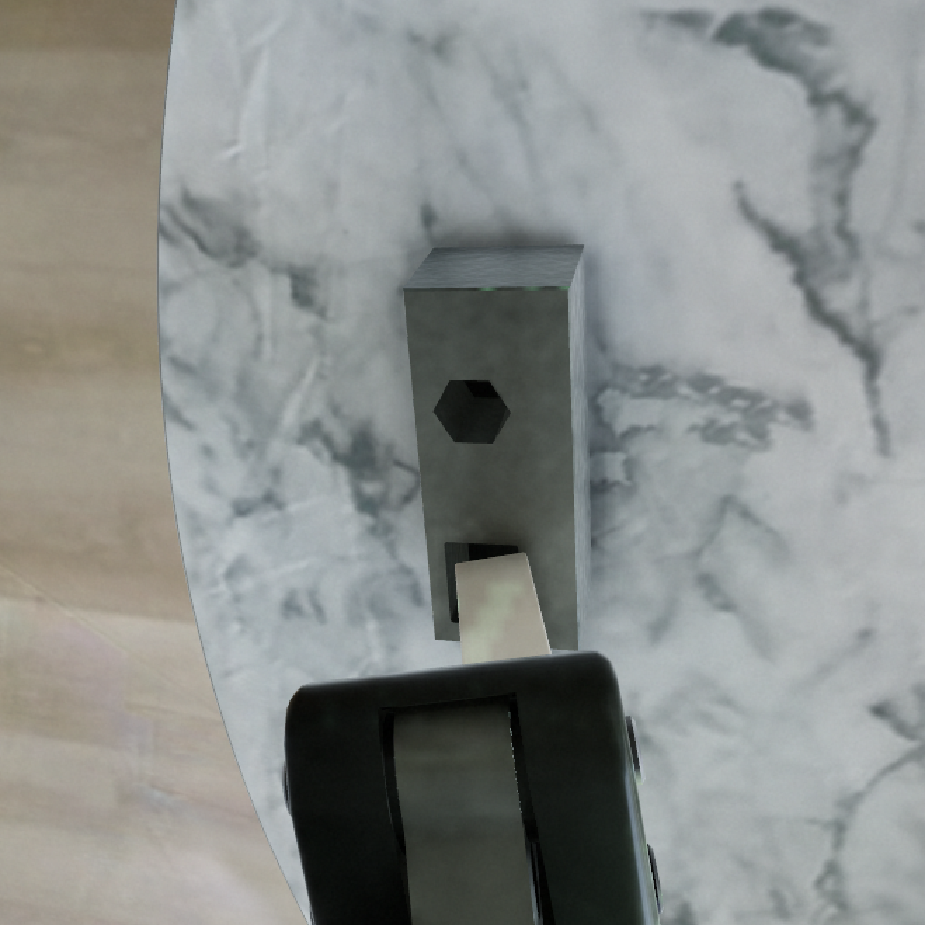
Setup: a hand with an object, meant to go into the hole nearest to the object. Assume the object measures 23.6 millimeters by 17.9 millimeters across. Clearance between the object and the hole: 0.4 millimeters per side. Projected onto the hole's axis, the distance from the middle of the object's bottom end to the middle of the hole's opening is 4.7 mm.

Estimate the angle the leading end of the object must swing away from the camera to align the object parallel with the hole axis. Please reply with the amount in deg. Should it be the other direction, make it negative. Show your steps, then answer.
Leading end at [497, 600]
30 mm back along its center line: [506, 652]
If it were straight, that would be at [476, 675]
The difference has a component of 27.1 px closer to the camera
At about 3.54 px/mm, that's 27.1 / 3.54 = 7.7 mm
Its tail end leans asin(7.7 / 30) = 15° that way, so its leading end points farther from the camera
Answer: -15
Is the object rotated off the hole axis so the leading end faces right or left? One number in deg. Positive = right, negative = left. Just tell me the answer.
-9
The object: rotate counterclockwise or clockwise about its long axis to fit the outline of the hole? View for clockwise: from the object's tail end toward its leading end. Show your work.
Across its leading end, its midline runs from [462, 606] to [533, 595]
Matched to the hole, that would run from [461, 602] to [533, 599]
So it's rolled about 7° counterclockwise
Answer: Clockwise
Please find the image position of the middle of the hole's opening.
[483, 584]
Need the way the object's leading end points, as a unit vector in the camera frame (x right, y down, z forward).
[0.04, -0.21, 0.98]
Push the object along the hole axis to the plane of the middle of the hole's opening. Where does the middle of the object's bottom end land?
[500, 590]
